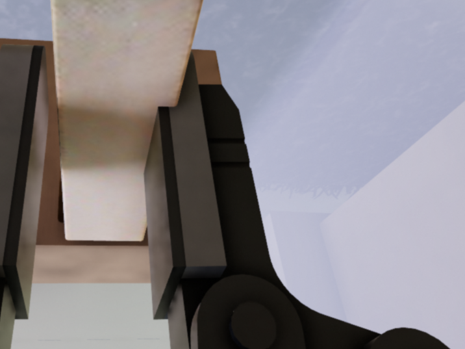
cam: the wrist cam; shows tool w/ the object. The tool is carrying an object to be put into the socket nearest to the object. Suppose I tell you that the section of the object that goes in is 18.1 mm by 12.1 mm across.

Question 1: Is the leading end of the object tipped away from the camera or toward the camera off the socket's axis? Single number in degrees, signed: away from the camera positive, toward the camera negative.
2
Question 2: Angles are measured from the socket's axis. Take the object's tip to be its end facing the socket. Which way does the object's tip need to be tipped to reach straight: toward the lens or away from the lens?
Toward the lens, by 2°.
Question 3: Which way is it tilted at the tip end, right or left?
right
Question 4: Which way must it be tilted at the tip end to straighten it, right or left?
left
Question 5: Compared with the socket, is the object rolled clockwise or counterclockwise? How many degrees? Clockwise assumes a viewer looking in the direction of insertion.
Clockwise, 2 degrees
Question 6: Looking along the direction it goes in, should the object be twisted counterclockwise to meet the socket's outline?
Yes.
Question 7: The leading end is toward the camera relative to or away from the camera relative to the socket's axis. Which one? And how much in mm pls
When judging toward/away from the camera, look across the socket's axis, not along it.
Toward, 8.0 mm
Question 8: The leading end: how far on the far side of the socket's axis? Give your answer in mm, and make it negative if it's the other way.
-8.0
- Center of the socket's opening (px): (106, 189)
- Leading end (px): (104, 216)
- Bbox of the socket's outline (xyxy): [57, 156, 155, 223]
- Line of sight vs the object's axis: 22 degrees
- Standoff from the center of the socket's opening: 2.0 mm
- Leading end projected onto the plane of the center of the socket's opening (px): (104, 220)
